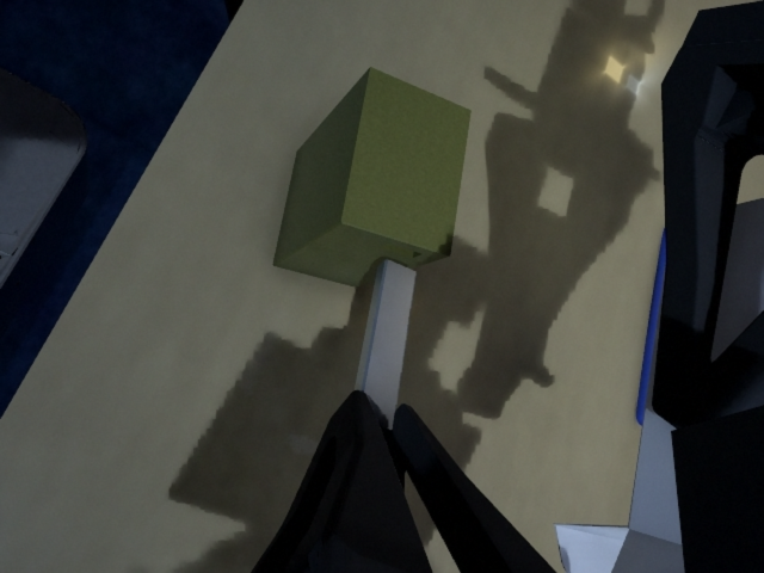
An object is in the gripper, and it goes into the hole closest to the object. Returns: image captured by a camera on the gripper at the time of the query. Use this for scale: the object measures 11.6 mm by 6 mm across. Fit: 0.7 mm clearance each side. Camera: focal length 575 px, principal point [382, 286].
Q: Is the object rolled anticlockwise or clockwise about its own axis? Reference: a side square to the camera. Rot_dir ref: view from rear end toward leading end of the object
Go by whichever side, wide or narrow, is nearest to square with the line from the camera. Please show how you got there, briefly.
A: Across its leading end, its midline runs from [381, 262] to [412, 275]
Square to the camera, that would run from [380, 266] to [415, 272]
So it's rolled about 23° clockwise
So: Clockwise

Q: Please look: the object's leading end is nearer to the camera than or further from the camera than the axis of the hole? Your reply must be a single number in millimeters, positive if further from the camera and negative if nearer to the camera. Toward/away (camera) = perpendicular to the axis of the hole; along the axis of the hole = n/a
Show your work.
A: Leading end at [397, 269], hole at [400, 250]
Gap along the axis ≈ 6.5 mm
Pushed straight in, it lands at [400, 250]
Its miss has a component of 0.2 px nearer to the camera
Scale that way ≈ 0.86 px/mm
Offset = 0.2 / 0.86 = 0.2 mm
So: -0.2

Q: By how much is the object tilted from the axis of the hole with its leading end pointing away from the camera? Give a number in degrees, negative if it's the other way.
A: 19

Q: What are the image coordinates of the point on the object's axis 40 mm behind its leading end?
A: [378, 383]

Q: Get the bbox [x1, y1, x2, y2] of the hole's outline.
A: [378, 243, 423, 257]

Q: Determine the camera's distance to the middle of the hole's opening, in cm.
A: 18.9 cm

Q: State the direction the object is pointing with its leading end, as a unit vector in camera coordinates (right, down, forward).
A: [0.15, -0.84, 0.52]

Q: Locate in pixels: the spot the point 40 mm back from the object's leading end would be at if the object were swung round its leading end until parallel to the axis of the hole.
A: [377, 392]

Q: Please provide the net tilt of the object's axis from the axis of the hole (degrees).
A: 19°
